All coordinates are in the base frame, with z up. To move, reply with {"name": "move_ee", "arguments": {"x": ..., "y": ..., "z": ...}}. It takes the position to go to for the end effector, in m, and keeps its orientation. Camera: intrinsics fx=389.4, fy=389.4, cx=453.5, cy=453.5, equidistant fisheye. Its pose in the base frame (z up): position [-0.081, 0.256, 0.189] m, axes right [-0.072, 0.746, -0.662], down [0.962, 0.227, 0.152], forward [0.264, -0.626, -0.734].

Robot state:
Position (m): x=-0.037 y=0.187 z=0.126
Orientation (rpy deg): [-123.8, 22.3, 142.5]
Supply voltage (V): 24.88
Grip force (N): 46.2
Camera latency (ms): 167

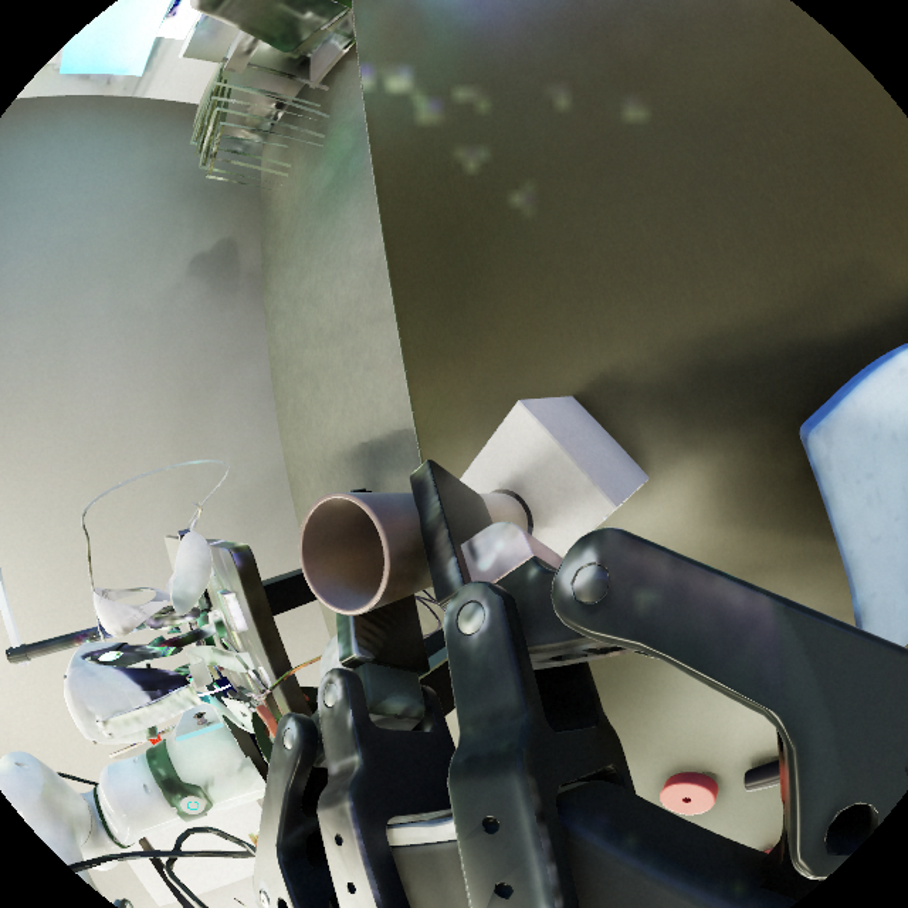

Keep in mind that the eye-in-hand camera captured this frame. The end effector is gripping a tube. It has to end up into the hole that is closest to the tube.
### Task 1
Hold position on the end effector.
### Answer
{"name": "move_ee", "arguments": {"x": -0.037, "y": 0.187, "z": 0.126}}

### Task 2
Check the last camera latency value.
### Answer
167 ms

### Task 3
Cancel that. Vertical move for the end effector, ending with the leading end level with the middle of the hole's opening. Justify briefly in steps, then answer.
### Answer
Now at x=-0.037 y=0.187 z=0.126
Move by x=0.000 y=0.000 z=-0.005
x: -0.037 + 0.000 = -0.037
y: 0.187 + 0.000 = 0.187
z: 0.126 - 0.005 = 0.121
Final answer: {"name": "move_ee", "arguments": {"x": -0.037, "y": 0.187, "z": 0.121}}
